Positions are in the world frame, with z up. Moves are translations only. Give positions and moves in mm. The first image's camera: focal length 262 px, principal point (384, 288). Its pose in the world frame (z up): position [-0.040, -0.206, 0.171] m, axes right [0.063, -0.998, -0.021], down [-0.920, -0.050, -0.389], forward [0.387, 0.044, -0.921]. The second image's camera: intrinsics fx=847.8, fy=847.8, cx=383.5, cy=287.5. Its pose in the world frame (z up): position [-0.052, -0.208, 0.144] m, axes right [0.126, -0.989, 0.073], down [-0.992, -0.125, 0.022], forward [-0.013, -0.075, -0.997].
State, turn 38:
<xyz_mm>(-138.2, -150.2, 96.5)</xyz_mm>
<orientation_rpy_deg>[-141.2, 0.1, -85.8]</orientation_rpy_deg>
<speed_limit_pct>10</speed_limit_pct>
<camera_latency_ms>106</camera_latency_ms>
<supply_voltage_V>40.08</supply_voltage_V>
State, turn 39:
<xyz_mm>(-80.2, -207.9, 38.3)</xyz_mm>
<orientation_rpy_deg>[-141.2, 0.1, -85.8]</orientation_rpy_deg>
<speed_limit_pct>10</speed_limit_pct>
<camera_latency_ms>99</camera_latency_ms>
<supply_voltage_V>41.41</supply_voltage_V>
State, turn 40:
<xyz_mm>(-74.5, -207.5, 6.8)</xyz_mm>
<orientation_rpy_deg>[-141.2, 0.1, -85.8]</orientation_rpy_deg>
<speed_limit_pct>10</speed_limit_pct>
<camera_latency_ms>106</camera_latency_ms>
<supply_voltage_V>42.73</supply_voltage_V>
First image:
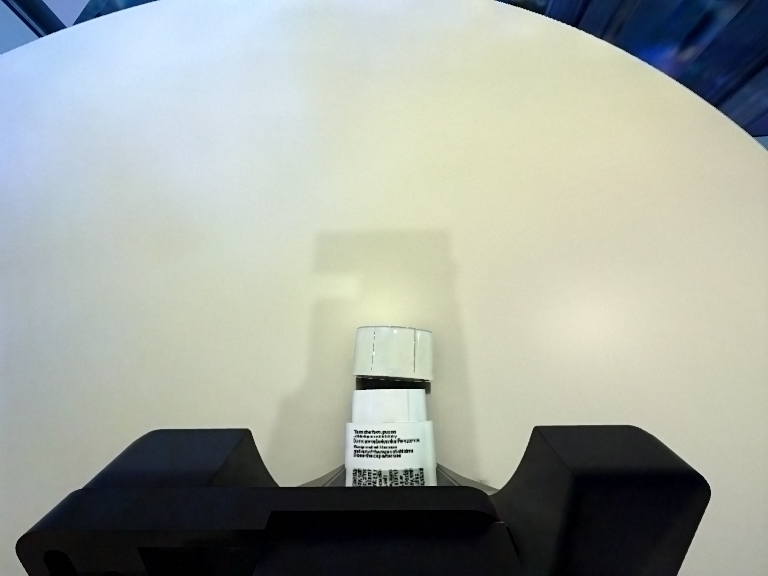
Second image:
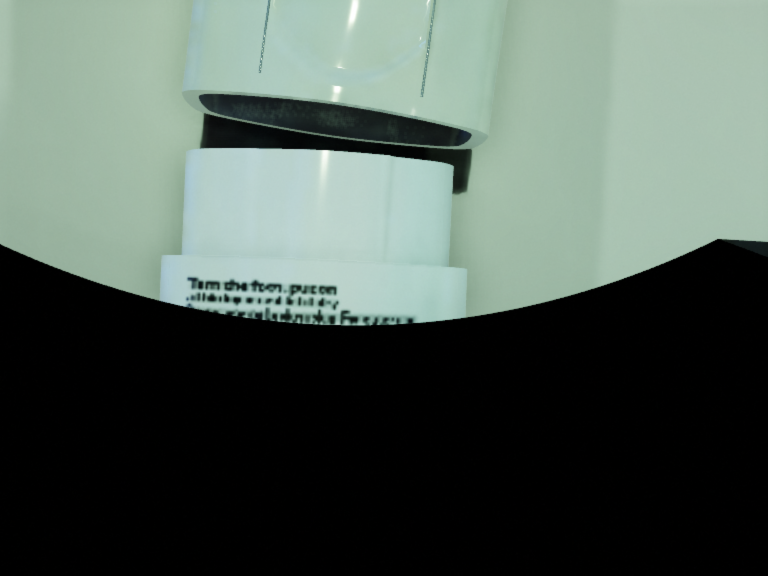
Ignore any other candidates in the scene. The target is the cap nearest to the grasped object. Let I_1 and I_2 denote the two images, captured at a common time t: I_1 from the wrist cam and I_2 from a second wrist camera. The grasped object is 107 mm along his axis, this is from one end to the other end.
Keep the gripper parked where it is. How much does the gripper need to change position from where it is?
(0.0, 0.0, 0.0)
